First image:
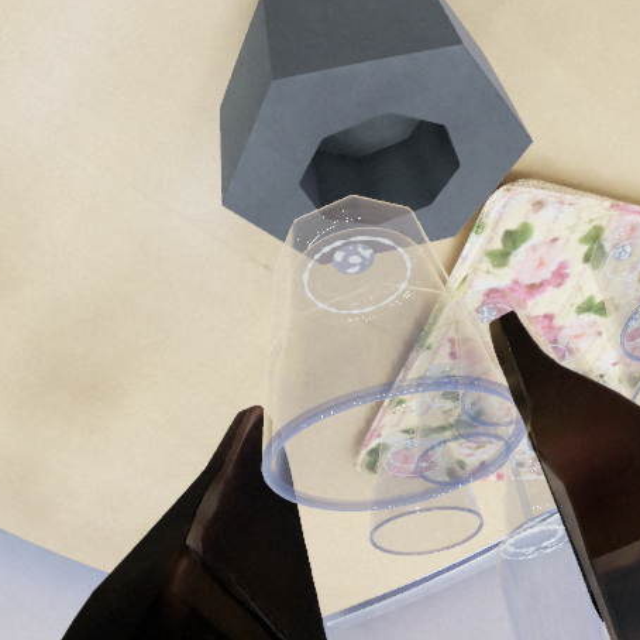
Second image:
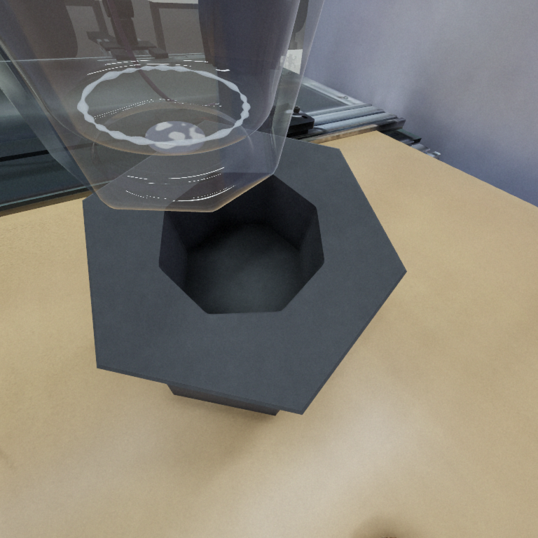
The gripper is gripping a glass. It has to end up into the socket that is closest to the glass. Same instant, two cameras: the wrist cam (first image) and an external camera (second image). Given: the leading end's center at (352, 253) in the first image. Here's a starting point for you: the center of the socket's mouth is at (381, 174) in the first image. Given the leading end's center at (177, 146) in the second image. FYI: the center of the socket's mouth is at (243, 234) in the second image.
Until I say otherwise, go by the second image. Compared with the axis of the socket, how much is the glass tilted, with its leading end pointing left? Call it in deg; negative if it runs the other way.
5
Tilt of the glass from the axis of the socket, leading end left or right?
Left
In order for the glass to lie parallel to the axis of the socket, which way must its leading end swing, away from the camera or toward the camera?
Away
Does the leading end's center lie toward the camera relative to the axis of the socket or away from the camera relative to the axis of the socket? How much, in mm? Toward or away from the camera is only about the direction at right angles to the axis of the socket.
Away, 9 mm
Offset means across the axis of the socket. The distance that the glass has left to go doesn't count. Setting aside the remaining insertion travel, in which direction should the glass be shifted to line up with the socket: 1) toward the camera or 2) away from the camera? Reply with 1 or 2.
1
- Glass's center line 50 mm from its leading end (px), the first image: (382, 385)
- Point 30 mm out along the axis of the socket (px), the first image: (400, 243)
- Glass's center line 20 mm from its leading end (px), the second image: (158, 40)
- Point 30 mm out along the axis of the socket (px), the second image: (240, 172)
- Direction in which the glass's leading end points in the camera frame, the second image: [-0.12, 0.56, 0.82]
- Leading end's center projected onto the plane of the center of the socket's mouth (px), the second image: (200, 219)
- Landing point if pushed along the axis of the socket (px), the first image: (336, 179)
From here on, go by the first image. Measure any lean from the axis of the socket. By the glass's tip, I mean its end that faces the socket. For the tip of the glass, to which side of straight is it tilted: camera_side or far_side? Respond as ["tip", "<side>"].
["tip", "far_side"]
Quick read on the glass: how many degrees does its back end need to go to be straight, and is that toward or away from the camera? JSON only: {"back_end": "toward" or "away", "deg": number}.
{"back_end": "away", "deg": 12}
